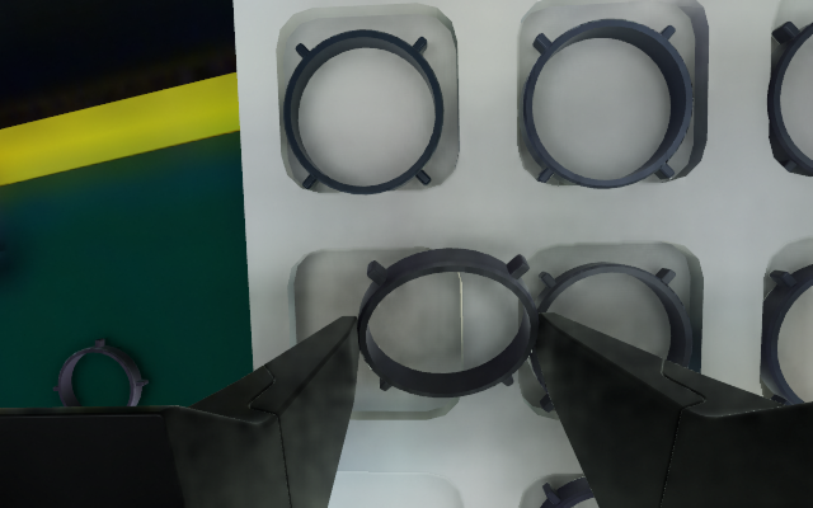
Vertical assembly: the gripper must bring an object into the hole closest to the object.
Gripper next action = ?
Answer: Tilt the object's back end 3 degrees left and 28 degrees up in the image, pivoting on its leading end. Shift the object 20.4 mm left and 7.5 mm down in the image. Then guide it straight in.
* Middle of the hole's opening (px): (375, 334)
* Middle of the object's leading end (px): (445, 319)
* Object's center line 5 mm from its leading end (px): (447, 332)
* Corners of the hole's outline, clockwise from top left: (285, 248), (462, 245), (464, 420), (292, 420)
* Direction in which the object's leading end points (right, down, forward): [-0.01, -0.53, 0.84]
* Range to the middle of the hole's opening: 13.1 cm
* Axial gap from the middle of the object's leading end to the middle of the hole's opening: 11.5 mm
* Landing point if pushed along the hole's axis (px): (443, 310)
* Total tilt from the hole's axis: 29 degrees
